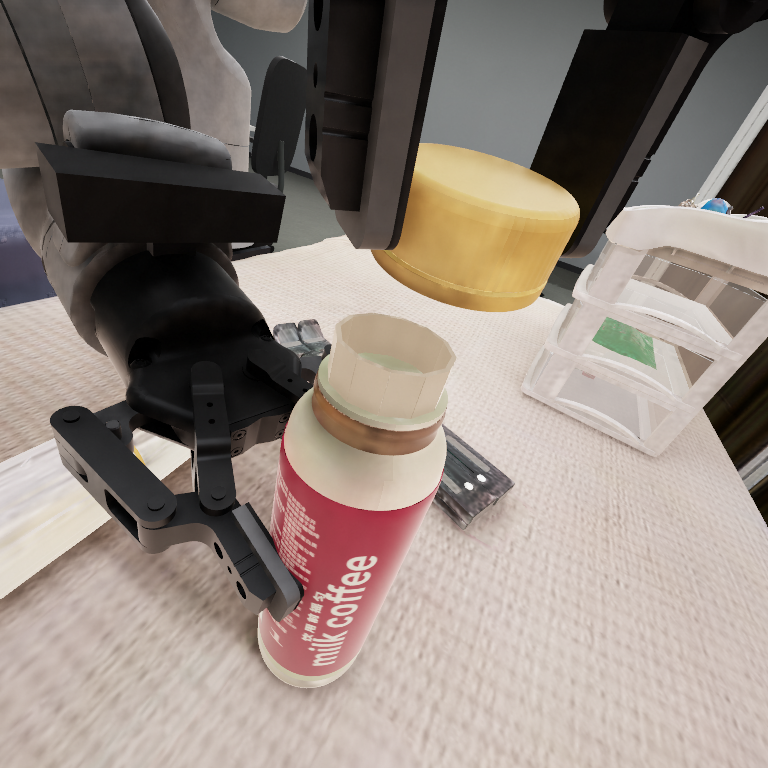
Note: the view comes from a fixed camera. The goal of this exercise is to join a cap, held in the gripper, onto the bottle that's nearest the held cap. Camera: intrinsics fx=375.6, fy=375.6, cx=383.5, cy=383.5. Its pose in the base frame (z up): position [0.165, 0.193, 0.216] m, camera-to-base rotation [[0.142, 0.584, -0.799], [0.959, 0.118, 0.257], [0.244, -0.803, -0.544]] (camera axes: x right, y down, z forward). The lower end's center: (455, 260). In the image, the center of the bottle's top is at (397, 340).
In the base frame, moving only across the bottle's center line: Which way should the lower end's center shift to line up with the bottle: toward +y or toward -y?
-y
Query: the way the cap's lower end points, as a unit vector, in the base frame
[-0.18, 0.07, -0.98]
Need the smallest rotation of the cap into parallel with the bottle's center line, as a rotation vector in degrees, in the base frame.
[-4, -10, 0]
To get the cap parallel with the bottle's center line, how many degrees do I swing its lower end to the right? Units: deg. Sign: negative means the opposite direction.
0
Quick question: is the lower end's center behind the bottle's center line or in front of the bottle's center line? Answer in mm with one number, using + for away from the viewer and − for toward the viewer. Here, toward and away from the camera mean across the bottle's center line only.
-3
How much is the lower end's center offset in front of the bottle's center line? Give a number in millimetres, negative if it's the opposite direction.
3
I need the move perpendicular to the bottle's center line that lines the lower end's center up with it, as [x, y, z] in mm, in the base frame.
[-5.6, -6.0, 0.0]
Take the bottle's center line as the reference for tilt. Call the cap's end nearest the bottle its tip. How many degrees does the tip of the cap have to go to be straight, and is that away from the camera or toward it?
11°, toward the camera
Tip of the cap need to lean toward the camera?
Yes
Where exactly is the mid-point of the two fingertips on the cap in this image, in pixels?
(470, 211)
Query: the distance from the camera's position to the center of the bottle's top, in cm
10.3 cm
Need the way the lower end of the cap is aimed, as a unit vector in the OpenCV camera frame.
[-0.20, 0.69, 0.69]
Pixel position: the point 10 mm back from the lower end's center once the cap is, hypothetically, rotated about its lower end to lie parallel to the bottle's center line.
(471, 215)
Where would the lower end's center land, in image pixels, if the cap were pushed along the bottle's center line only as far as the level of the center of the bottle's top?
(422, 354)
